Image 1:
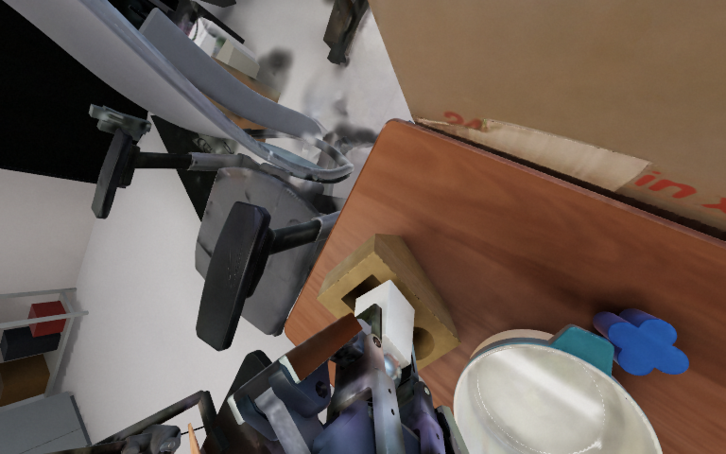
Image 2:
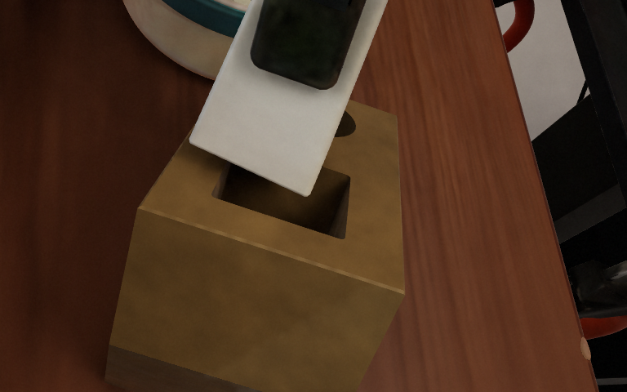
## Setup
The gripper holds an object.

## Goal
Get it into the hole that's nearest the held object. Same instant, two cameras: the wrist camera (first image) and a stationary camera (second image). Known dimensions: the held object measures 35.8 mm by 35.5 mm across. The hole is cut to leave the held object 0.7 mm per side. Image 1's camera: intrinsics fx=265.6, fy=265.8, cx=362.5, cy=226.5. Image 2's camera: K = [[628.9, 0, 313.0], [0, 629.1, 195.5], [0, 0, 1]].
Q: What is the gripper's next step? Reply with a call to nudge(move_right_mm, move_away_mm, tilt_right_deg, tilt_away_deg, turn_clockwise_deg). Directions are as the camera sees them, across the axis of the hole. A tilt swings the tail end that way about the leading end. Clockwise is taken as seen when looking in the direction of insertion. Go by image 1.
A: nudge(-12.4, 1.3, 3, -3, -6)
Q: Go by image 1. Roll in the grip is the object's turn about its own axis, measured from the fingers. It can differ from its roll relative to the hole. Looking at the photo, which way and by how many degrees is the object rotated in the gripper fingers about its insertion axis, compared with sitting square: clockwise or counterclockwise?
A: clockwise, 5.3°
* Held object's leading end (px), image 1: (385, 304)
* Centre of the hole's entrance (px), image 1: (370, 301)
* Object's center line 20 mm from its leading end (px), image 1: (383, 319)
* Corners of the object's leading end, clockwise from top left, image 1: (355, 298), (390, 278), (415, 309), (380, 327)
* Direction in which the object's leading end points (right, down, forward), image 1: [0.13, -0.34, 0.93]
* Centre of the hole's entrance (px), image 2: (287, 185)
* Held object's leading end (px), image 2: (263, 146)
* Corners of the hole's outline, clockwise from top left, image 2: (238, 138), (351, 176), (344, 240), (209, 196)
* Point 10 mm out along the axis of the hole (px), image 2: (297, 155)
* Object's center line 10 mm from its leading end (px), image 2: (275, 117)
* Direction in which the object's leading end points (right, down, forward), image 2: [-0.38, 0.79, 0.49]
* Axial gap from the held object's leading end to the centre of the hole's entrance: 5.6 mm
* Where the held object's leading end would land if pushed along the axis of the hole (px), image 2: (258, 162)
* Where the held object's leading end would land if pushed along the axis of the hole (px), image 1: (385, 300)
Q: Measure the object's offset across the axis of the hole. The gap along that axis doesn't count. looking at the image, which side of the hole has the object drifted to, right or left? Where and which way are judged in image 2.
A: left
